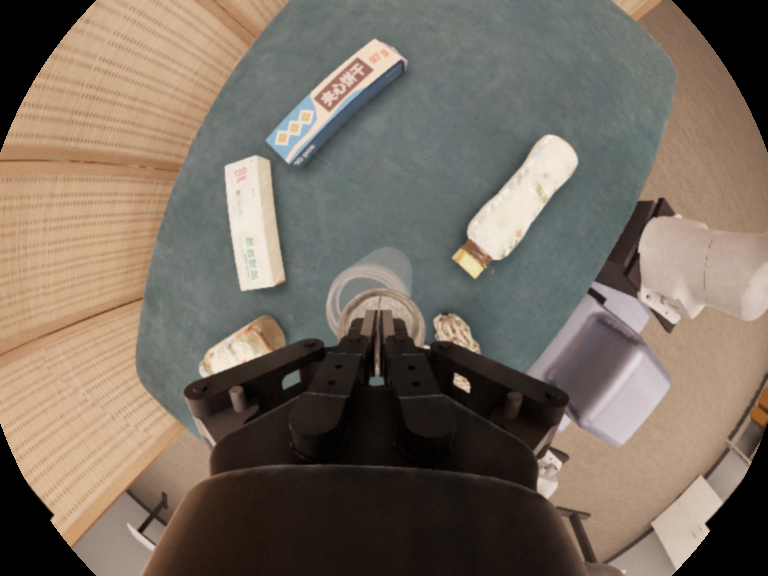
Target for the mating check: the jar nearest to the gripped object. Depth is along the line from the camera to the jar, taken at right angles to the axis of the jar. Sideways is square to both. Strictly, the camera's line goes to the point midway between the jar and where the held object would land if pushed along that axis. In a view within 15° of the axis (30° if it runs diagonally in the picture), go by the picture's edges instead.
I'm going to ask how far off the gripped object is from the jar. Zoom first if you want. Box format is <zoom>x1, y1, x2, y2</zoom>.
<zoom>280, 210, 500, 430</zoom>
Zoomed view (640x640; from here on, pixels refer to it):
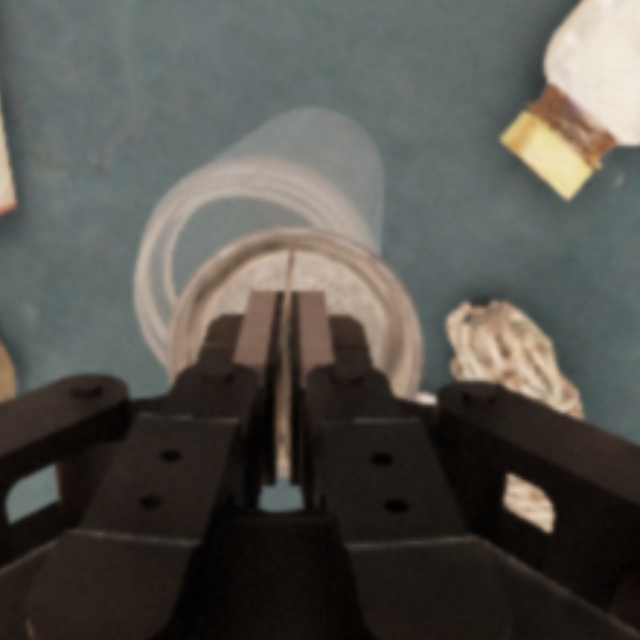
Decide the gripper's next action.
Swing the gripped object's tail end 2 degrees to the left and 11 degrees away from the viewer, pivoting on its leading end. Shift the gripped object 0.015 m to the left and 0.006 m away from the viewer. Then push it straight in.
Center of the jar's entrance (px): (243, 301)
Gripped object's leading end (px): (294, 341)
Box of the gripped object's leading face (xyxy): [196, 243, 393, 435]
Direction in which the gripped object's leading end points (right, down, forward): [-0.01, -0.07, 1.00]
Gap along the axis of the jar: 0.027 m
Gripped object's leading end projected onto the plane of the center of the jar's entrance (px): (307, 302)
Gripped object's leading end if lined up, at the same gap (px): (222, 339)
